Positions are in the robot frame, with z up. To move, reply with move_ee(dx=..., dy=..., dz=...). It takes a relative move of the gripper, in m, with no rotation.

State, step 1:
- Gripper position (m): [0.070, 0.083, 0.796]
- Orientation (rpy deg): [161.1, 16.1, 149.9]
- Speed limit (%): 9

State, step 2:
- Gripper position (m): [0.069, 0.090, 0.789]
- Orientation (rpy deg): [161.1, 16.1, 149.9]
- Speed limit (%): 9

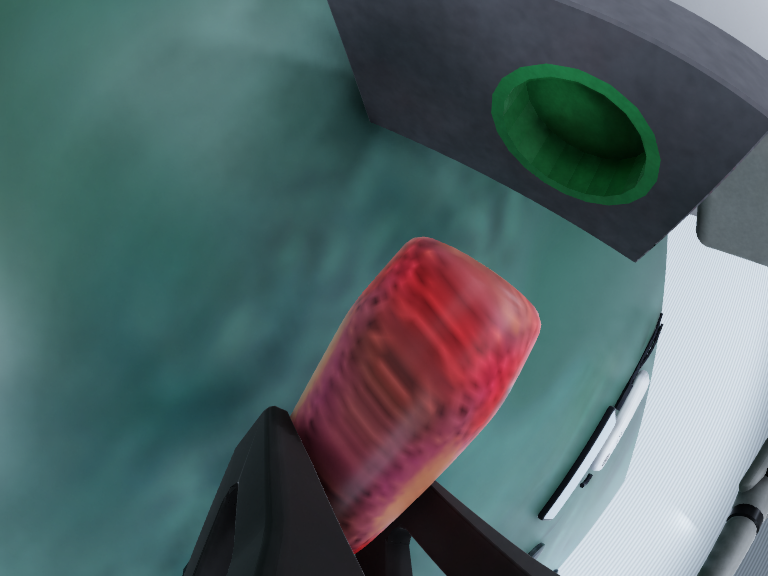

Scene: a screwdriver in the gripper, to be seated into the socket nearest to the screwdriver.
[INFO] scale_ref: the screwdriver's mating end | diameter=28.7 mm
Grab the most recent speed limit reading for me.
9%

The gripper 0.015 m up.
move_ee(dx=0.000, dy=0.000, dz=0.015)

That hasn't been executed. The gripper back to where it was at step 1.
move_ee(dx=0.001, dy=-0.007, dz=0.007)
